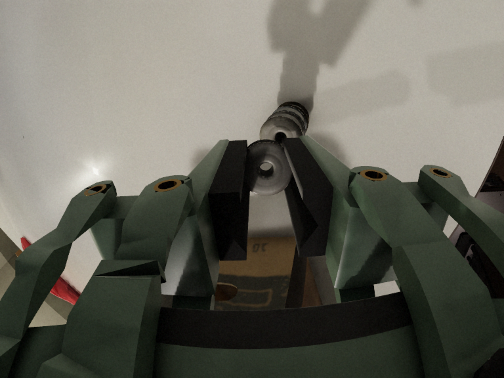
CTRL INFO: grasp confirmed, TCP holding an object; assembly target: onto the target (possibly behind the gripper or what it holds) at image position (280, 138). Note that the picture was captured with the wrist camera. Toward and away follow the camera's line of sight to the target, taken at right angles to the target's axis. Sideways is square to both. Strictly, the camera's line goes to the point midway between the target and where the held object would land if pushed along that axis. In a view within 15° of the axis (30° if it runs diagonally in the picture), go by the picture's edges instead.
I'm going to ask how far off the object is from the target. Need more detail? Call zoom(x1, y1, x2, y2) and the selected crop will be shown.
zoom(230, 90, 340, 200)
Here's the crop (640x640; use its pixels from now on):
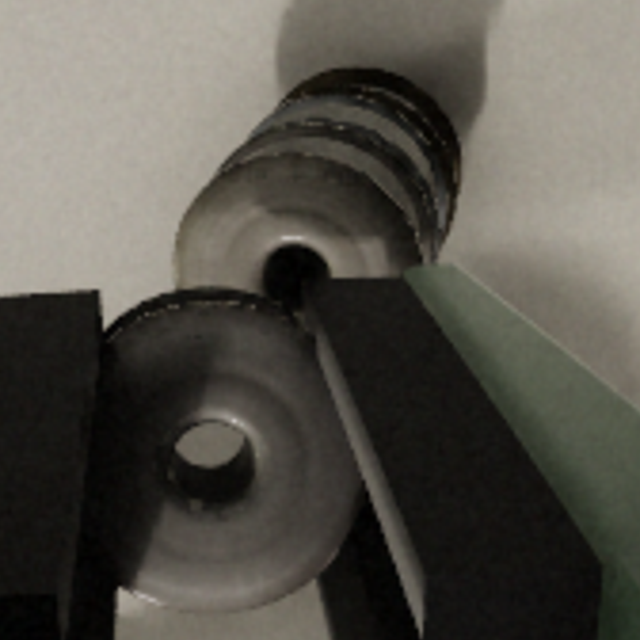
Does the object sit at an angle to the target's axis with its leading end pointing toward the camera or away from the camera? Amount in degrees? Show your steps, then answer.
Leading end at (208,429)
10 mm back along its center line: (212,458)
If it were straight, that would be at (176,492)
The difference has a component of 41.4 px toward the camera
At about 12.26 px/mm, that's 41.4 / 12.26 = 3.4 mm
Its back end leans asin(3.4 / 10) = 20° that way, so its leading end points away from the camera
=> Away, 20°
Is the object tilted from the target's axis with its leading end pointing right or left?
Left
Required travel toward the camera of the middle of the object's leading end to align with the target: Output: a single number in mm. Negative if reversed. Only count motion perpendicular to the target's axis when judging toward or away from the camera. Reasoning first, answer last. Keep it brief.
Leading end at (208,429), target at (295,279)
Gap along the axis ≈ 18.4 mm
Pushed straight on, it lands at (255,336)
Its miss has a component of 69.1 px away from the camera
Scale that way ≈ 10.51 px/mm
Offset = 69.1 / 10.51 = 6.6 mm
=> 6.6
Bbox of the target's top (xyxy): [170, 154, 423, 396]
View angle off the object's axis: 12°
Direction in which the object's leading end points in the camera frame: [0.03, -0.31, 0.95]
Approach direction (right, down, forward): [0.27, -0.53, 0.80]
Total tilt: 21°
